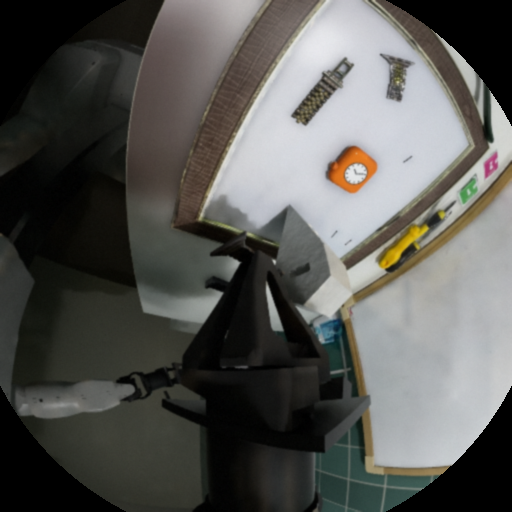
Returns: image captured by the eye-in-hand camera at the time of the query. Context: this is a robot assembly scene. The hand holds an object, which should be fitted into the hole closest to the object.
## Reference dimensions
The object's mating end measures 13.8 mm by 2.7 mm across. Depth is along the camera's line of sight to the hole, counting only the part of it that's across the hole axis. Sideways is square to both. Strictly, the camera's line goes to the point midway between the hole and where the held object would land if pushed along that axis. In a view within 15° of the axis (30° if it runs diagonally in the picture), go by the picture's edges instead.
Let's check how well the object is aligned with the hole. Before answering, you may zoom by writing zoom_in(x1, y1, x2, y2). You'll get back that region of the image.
zoom_in(230, 200, 330, 300)
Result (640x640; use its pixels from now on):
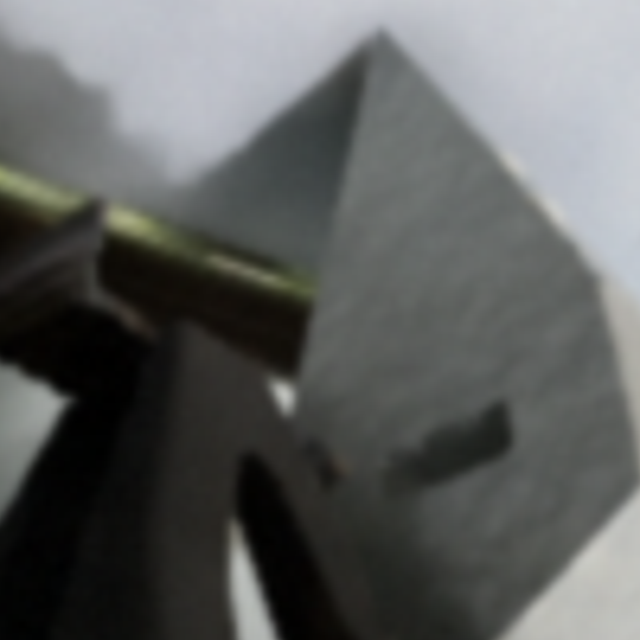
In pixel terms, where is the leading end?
(315, 492)
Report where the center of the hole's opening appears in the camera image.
(445, 453)
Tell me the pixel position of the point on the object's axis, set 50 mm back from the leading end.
(11, 305)
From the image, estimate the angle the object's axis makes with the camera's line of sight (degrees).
44 degrees
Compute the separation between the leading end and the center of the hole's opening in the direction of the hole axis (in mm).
3.2 mm
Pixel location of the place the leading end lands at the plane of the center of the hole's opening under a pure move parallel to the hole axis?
(330, 501)
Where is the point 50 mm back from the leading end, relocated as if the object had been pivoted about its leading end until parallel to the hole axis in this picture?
(1, 310)
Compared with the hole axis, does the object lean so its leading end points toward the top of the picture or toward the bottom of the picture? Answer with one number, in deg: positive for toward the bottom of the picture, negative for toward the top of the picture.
1
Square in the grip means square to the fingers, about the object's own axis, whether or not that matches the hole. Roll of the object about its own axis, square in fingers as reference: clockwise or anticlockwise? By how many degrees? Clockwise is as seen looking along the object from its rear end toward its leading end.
clockwise, 2 degrees
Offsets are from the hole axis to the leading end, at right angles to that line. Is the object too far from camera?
Yes
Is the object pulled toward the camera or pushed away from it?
pushed
